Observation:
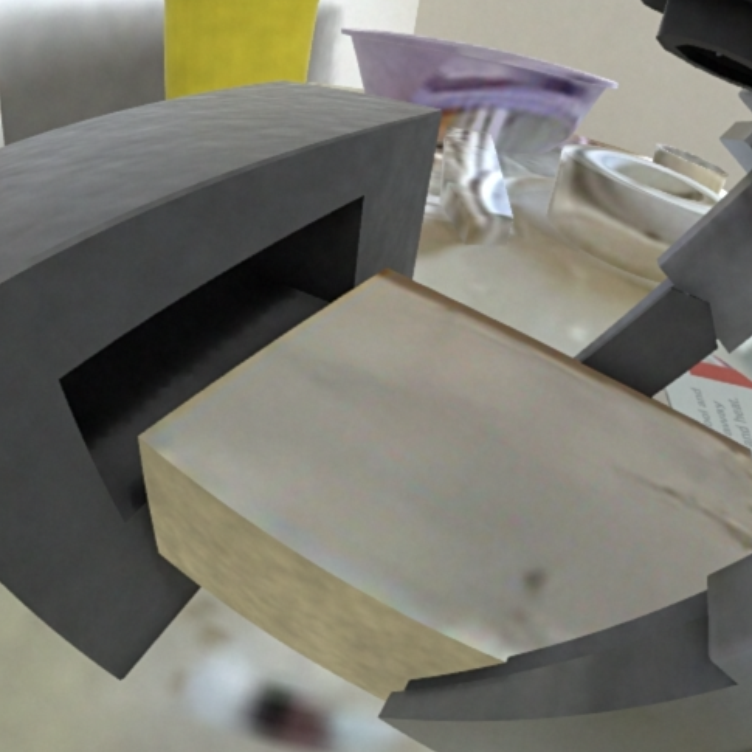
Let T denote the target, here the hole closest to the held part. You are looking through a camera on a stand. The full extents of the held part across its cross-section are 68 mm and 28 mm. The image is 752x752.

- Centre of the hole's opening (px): (254, 333)
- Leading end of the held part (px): (285, 389)
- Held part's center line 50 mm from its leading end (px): (537, 524)
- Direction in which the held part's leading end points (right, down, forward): [-0.88, -0.44, 0.19]
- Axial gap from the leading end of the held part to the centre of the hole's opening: 4.7 mm
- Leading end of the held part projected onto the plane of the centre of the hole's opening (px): (265, 379)

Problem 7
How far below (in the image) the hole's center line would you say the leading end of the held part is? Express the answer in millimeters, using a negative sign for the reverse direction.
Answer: +6.4

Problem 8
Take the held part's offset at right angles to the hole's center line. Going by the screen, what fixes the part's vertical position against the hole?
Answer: Bring it higher

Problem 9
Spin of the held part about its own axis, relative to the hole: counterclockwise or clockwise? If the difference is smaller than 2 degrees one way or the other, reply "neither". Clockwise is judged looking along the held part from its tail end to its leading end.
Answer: Clockwise

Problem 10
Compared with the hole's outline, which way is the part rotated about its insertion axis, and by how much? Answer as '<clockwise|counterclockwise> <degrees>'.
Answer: clockwise 7

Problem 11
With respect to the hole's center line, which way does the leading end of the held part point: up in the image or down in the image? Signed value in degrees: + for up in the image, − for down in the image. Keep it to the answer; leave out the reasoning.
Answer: +4

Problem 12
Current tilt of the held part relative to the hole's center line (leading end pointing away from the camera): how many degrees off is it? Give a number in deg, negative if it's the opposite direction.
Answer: -4

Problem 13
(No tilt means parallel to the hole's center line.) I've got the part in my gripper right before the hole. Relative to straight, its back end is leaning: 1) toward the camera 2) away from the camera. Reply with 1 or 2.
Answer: 2

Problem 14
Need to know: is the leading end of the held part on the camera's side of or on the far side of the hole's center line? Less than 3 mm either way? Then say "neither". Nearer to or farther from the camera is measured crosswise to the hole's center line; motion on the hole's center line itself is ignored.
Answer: Far side

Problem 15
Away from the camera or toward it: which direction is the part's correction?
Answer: Toward the camera.
